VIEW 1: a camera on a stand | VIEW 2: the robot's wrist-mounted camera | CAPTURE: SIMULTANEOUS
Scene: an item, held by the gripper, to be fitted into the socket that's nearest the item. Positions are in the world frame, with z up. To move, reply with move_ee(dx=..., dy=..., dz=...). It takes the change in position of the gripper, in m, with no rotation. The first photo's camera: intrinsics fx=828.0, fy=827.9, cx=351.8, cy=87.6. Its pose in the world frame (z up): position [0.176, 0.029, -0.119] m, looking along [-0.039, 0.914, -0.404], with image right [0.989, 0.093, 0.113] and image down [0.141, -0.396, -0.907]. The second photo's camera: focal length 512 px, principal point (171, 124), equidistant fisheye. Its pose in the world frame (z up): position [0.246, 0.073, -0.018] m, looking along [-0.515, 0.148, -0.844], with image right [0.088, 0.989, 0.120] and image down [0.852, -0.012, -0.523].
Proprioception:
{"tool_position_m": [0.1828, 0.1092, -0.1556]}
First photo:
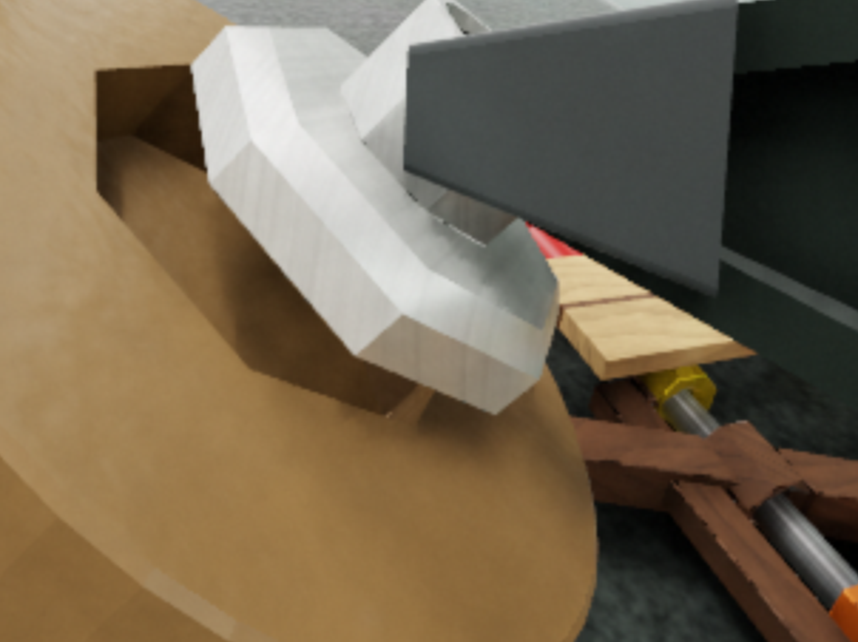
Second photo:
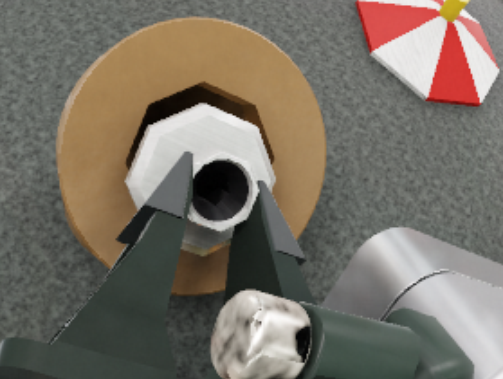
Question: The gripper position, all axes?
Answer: [0.1828, 0.1092, -0.1556]
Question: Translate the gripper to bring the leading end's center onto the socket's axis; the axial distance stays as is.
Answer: move_ee(dx=-0.0044, dy=0.0038, dz=0.0026)
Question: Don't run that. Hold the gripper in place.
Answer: move_ee(dx=0.0000, dy=0.0000, dz=0.0000)
